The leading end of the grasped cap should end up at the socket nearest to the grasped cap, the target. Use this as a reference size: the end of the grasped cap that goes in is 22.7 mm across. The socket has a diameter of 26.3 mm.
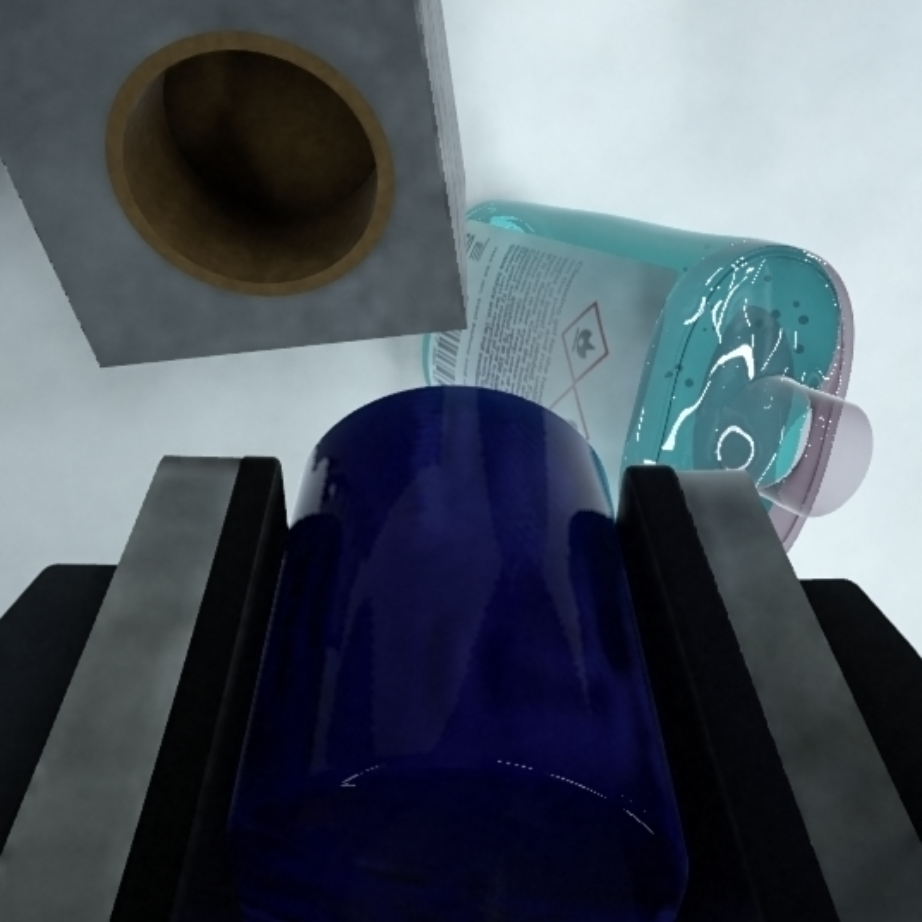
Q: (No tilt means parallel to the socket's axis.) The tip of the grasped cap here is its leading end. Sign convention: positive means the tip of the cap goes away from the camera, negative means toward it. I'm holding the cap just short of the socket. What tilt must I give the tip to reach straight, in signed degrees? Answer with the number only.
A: -2
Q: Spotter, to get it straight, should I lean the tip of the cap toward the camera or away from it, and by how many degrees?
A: Toward the camera, 2°
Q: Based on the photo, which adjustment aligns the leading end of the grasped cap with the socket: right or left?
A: left
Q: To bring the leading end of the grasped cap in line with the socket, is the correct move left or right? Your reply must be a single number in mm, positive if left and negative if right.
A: 21.9
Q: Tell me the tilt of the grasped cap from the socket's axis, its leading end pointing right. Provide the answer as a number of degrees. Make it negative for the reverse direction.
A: 1
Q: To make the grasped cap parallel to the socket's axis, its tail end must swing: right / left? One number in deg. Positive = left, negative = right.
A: -1
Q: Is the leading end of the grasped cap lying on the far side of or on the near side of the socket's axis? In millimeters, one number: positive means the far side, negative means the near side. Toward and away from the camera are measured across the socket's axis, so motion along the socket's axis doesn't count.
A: 0.3
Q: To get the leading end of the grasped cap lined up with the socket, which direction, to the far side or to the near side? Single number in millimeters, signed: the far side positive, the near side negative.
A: -0.3
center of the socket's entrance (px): (251, 176)
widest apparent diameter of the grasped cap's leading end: 311 px
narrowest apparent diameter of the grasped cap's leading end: 226 px
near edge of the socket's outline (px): (265, 53)
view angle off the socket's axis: 29°
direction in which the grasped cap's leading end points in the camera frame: [0.01, -0.58, 0.81]
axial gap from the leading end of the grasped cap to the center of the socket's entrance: 41.6 mm
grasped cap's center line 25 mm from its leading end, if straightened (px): (451, 875)
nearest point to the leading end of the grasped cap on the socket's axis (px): (141, 450)
